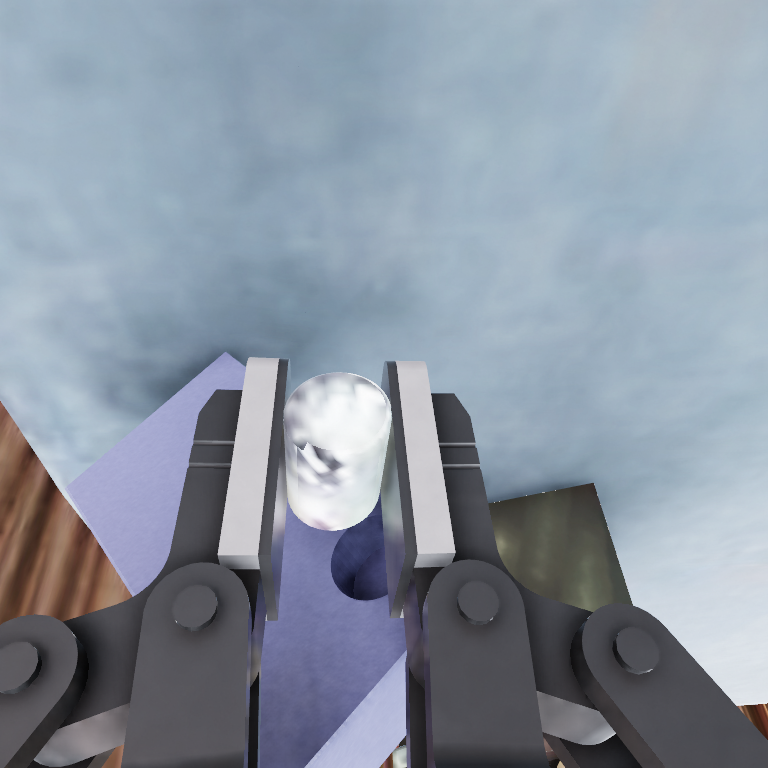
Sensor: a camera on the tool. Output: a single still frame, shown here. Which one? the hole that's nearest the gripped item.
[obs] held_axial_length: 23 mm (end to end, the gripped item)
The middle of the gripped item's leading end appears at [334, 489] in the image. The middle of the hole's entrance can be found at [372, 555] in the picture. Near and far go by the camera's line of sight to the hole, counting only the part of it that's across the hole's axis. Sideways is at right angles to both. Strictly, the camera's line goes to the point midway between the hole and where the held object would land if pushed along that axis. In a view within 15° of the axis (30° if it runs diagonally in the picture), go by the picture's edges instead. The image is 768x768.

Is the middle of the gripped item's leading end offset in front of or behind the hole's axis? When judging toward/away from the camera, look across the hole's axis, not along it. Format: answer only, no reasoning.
behind
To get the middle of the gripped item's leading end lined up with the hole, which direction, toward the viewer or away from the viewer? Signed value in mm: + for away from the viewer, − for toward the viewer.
-2
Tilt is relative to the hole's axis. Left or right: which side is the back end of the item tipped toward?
Right
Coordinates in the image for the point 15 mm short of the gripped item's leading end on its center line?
[337, 441]
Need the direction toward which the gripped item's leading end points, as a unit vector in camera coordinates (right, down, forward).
[-0.10, 0.65, 0.75]
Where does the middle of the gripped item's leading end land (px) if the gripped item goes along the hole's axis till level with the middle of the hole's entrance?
[372, 542]
